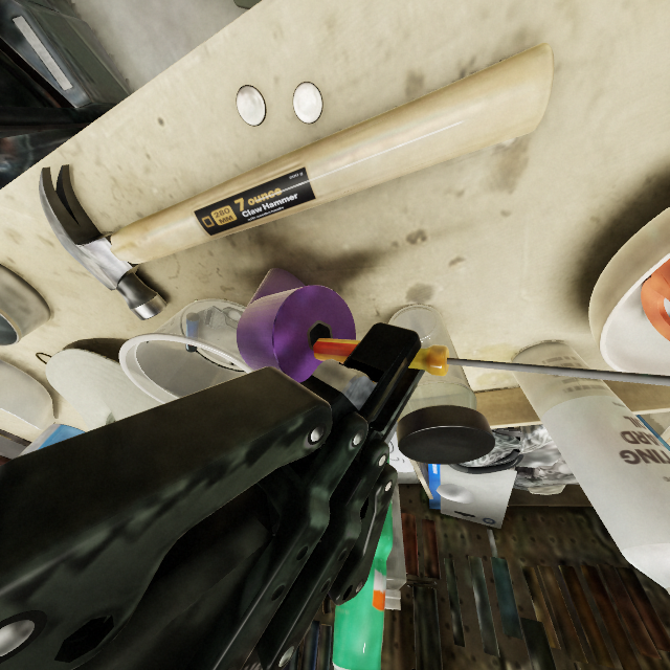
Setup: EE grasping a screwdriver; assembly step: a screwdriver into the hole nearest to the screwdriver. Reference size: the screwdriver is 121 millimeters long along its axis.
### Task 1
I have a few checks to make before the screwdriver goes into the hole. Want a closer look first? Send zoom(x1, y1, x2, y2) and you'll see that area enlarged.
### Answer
zoom(260, 280, 370, 390)
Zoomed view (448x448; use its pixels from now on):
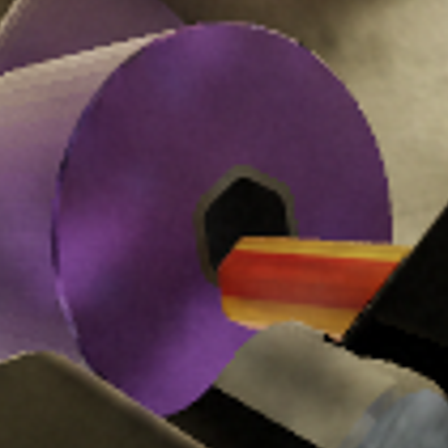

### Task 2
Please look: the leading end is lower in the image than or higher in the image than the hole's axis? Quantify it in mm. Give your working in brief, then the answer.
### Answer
Leading end at (242, 282), hole at (248, 232)
Gap along the axis ≈ 1.8 mm
Pushed straight in, it lands at (234, 281)
Its miss has a component of 49.9 px down in the image
Scale that way ≈ 7.69 px/mm
Offset = 49.9 / 7.69 = 6.5 mm
So: lower, 6.5 mm

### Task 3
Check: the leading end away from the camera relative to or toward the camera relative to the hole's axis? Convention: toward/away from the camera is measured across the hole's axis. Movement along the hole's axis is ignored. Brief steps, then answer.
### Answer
Leading end at (242, 282), hole at (248, 232)
Gap along the axis ≈ 1.8 mm
Pushed straight in, it lands at (234, 281)
Its miss has a component of 11.1 px toward the camera
Scale that way ≈ 6.19 px/mm
Offset = 11.1 / 6.19 = 1.8 mm
So: toward

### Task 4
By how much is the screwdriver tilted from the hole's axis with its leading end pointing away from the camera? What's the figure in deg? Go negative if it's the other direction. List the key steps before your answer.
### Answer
If it were straight, the screwdriver would be seen about 37° from end-on
It's seen about 51° from end-on
Its rear end leans 51 - 37 = 14° away from the camera, so its leading end points toward the camera
So: -14
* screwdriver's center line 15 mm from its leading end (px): (341, 291)
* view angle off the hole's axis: 38°
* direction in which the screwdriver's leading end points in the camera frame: [-0.81, -0.04, 0.58]
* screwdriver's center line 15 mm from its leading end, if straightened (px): (321, 289)
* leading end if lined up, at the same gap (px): (257, 232)
